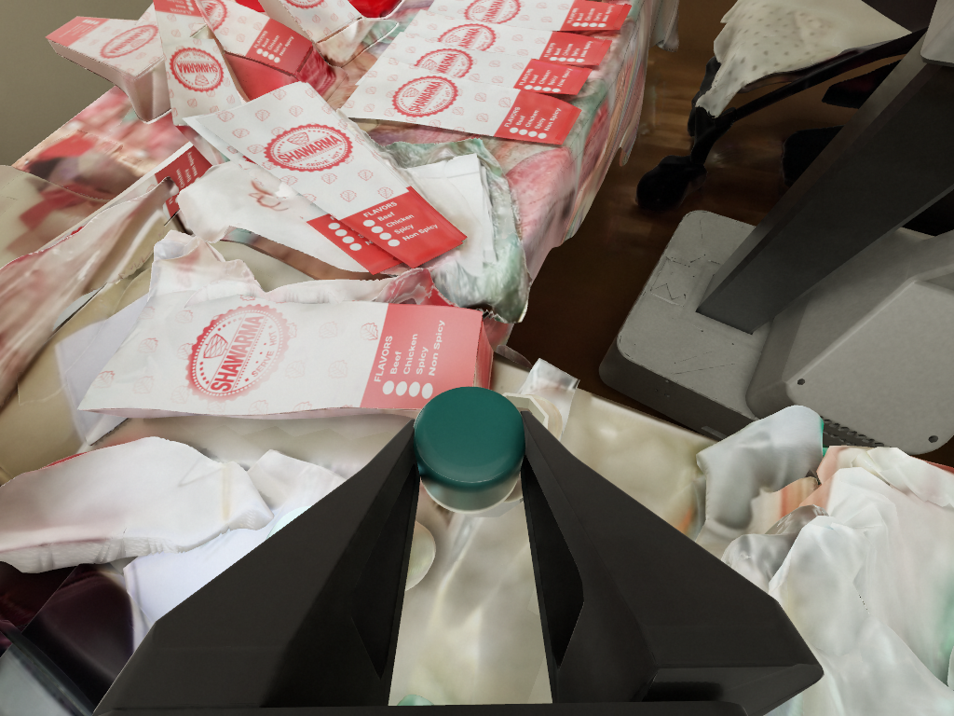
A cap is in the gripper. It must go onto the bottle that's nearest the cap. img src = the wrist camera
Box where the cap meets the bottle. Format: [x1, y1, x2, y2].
[330, 380, 630, 680]
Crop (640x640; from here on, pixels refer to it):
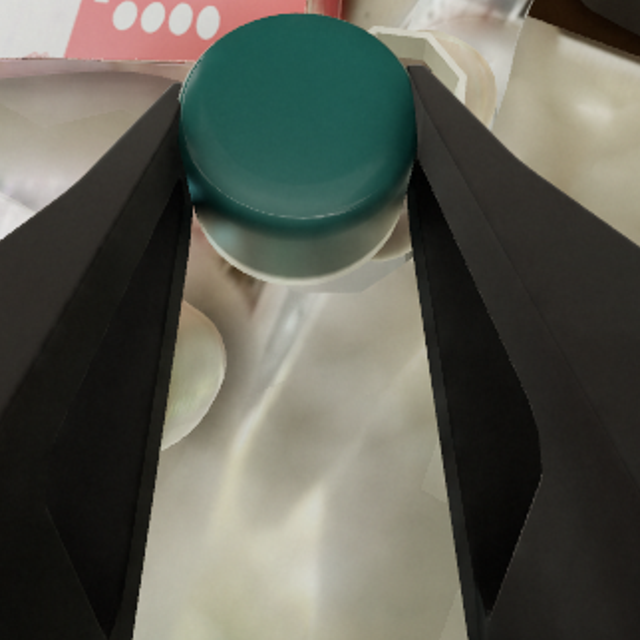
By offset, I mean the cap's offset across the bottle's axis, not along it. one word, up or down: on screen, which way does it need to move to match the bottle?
up
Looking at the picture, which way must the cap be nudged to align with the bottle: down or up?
Up
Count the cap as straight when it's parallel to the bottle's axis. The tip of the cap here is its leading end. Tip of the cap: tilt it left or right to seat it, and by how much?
Right by 7°
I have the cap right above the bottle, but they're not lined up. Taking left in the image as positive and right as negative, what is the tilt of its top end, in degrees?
-7°
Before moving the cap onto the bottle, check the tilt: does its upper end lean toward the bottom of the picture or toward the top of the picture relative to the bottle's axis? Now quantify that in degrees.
Up, 21°
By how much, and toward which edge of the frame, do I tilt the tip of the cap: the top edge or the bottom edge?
21° toward the top edge
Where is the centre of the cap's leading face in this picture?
[298, 173]
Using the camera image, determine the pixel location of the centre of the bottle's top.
[394, 94]
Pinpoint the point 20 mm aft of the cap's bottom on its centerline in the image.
[298, 109]
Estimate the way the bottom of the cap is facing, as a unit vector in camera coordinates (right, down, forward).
[-0.02, 0.69, 0.72]
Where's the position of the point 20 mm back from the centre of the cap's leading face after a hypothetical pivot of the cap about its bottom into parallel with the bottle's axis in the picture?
[279, 158]
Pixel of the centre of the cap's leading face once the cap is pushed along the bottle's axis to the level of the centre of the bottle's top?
[313, 185]
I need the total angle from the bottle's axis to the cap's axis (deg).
22°
